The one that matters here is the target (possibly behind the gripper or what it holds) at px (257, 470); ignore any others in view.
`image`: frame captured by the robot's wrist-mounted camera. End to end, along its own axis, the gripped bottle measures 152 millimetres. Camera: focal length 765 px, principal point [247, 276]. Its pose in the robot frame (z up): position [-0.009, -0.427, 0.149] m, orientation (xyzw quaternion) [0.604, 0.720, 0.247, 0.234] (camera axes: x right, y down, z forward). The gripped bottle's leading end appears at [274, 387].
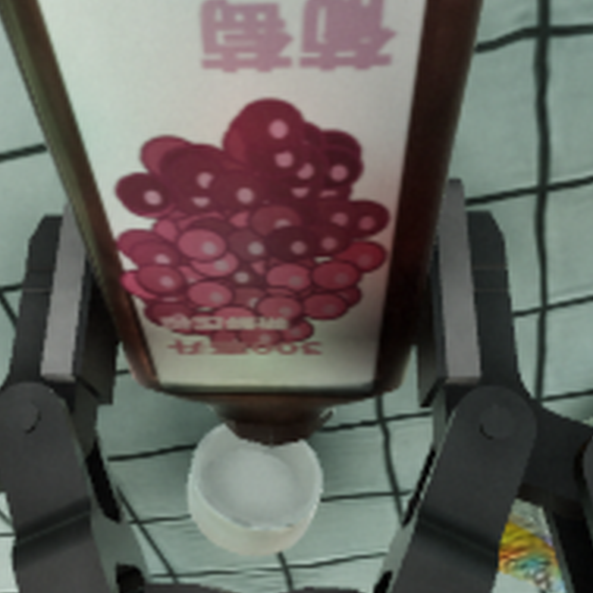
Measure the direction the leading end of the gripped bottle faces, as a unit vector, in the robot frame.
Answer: [0.95, 0.21, -0.23]

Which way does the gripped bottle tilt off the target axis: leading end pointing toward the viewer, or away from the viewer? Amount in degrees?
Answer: away, 16°

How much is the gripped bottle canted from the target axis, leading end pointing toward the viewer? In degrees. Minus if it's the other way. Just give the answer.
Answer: -16

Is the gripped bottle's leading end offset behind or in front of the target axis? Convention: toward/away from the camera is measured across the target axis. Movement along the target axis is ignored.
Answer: in front

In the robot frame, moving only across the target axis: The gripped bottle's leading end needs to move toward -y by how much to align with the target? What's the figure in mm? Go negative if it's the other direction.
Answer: -2

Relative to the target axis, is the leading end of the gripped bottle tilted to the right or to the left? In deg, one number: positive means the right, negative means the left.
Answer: 9

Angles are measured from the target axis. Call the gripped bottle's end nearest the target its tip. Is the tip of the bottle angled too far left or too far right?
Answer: Too far right

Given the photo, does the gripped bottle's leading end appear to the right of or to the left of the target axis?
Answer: left

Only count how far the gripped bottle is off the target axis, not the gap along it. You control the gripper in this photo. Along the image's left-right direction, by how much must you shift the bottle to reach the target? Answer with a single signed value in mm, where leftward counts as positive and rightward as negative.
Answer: -2 mm

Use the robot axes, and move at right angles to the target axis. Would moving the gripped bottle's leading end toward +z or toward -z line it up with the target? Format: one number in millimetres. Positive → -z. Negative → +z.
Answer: 3

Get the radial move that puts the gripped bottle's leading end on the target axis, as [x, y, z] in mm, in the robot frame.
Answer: [0.0, 2.3, -3.5]

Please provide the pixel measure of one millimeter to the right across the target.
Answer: 3.6

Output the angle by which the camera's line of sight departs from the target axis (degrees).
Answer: 37°

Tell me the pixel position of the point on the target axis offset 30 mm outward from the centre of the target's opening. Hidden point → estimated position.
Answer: [277, 401]

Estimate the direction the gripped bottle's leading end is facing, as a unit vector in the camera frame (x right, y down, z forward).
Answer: [0.06, 0.60, 0.80]

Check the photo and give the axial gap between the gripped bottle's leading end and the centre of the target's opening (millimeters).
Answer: 39 mm

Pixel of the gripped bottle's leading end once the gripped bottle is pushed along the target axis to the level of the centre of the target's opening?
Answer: [249, 479]

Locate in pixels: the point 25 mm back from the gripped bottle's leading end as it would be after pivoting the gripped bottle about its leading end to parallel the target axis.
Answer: [295, 313]

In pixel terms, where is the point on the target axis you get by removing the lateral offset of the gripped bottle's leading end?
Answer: [284, 377]
